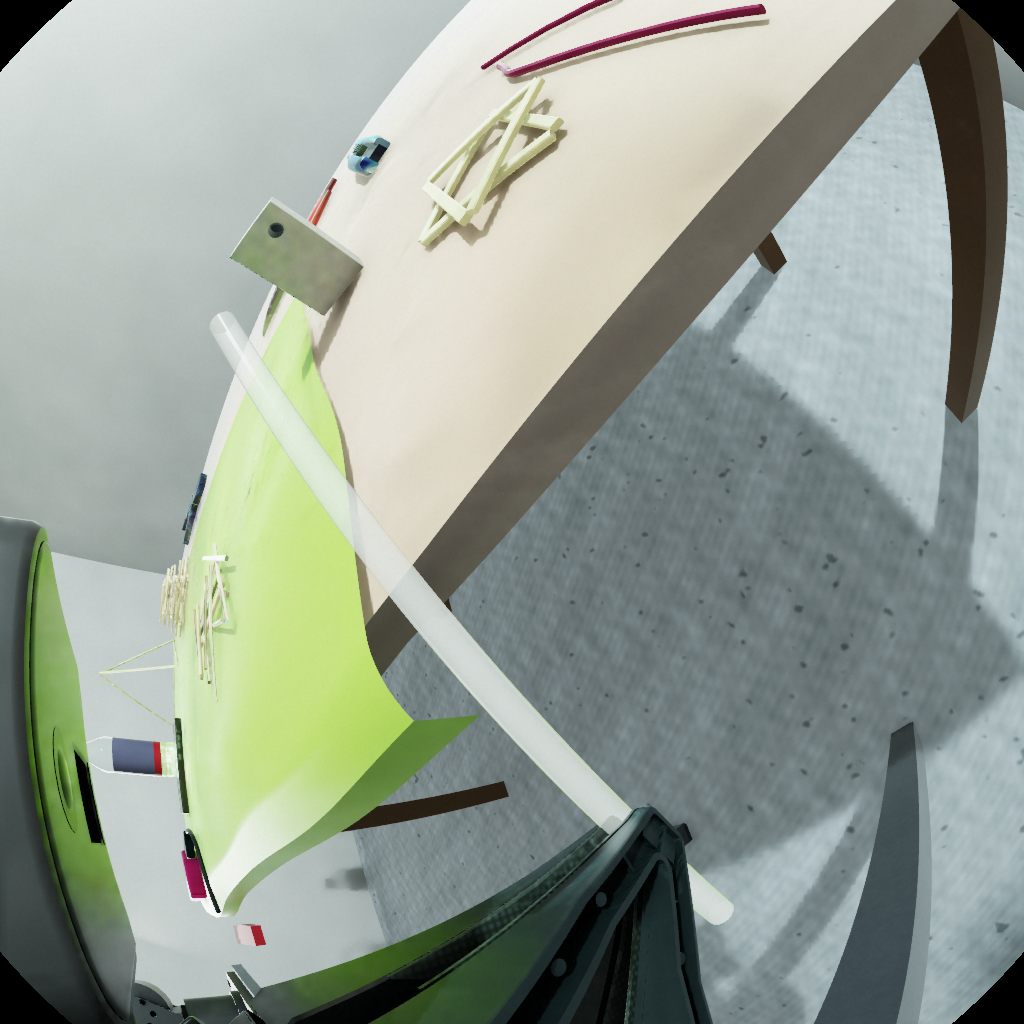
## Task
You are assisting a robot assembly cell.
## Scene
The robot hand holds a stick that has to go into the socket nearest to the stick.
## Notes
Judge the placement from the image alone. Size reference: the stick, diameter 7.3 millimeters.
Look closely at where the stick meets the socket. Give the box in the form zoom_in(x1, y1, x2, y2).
zoom_in(110, 200, 380, 470)
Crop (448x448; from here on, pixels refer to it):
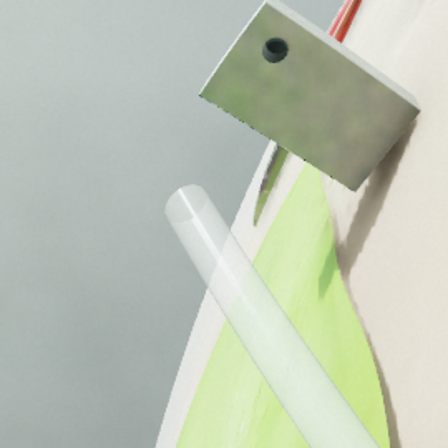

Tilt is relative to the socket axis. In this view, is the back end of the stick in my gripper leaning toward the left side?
No

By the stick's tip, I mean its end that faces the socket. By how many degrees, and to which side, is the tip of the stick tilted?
21° to the left

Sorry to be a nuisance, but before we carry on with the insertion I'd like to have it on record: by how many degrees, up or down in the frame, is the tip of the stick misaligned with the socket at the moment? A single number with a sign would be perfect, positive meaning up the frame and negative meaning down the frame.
+26°

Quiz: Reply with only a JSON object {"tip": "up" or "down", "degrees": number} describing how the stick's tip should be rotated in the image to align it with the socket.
{"tip": "down", "degrees": 26}
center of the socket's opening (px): (275, 50)
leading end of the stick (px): (185, 203)
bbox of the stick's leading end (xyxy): [165, 184, 205, 222]
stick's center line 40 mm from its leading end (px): (295, 376)
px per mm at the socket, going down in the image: 3.1
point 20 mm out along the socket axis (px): (271, 62)
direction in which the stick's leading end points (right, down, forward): [-0.65, -0.76, 0.10]

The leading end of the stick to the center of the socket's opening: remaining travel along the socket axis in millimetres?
Unclear from nearly end-on: roughly 119 to 145 mm. A look from the side would settle it.
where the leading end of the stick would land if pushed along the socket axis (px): (246, 58)
